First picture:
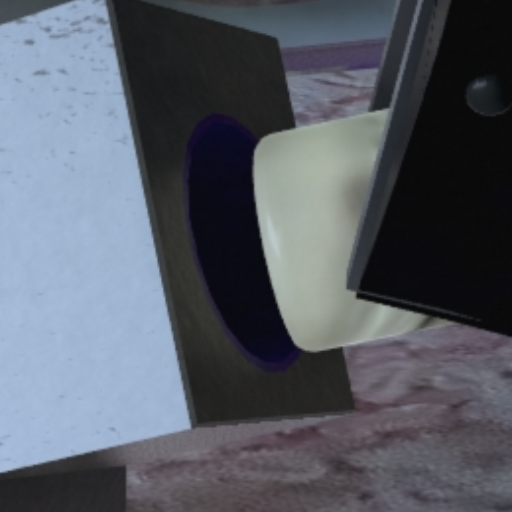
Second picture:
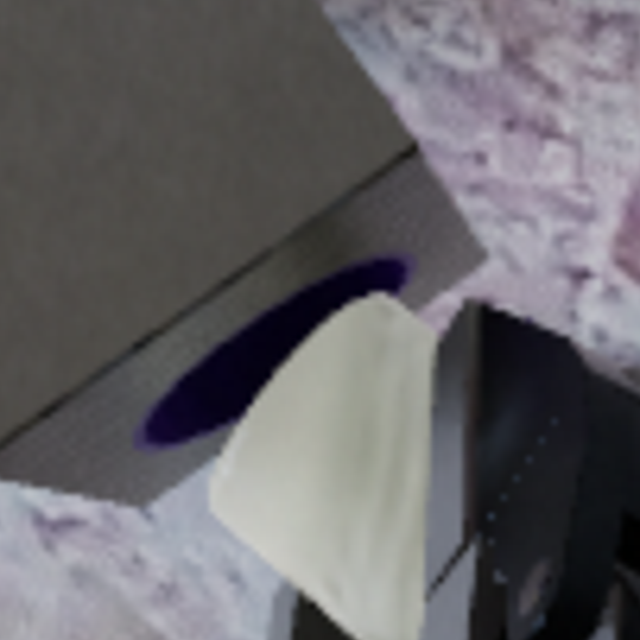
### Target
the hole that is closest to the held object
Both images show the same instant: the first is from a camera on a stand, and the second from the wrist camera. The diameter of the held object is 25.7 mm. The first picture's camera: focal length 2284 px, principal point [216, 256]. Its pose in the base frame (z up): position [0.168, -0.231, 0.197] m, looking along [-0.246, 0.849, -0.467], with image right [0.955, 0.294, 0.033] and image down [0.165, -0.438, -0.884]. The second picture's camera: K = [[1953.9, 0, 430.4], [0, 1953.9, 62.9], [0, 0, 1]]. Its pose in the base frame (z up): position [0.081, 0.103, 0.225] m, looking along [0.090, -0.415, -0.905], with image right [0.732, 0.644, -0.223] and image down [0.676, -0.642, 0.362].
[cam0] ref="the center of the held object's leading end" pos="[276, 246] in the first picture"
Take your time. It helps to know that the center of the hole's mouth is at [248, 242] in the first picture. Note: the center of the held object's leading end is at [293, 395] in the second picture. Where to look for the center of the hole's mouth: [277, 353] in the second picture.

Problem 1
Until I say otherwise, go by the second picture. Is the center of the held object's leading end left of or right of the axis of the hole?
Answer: Left
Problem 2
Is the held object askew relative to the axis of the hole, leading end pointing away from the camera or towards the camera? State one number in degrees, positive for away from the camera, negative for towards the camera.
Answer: 1
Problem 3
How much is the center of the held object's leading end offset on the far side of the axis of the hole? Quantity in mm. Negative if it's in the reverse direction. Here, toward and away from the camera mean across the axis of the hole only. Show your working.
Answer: The second picture: leading end at [293, 395], hole at [277, 353]
The first picture: leading end at [276, 246], hole at [248, 242]
Let g be the gap along the axis, d the offset away from the second picture's camera, and s the offset to the right in the second picture
s ≈ -0.9 mm
In the second picture it looks 4.1 mm out along the axis: 0.97 g + 0.24 d = 4.1
In the first picture it looks 1.3 mm across the axis (down is positive): 0.97 d + 0.25 s = 1.3
Solving: g = 3.8 mm, d = 1.6 mm
So: 1.6
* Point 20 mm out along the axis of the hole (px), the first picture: [402, 201]
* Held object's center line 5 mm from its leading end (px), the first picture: [318, 237]
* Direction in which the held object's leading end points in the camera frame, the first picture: [-0.97, 0.20, 0.16]
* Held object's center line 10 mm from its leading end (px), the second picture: [374, 463]
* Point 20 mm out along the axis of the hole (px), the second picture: [396, 532]
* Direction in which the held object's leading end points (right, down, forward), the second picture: [-0.77, -0.58, 0.27]
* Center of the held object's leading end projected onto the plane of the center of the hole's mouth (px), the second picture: [271, 362]
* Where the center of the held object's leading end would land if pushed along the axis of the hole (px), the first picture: [247, 254]
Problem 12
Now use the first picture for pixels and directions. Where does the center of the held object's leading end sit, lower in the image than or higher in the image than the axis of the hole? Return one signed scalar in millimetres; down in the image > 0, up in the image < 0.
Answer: 1.3
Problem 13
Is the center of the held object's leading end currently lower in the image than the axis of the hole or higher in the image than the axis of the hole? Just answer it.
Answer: Lower
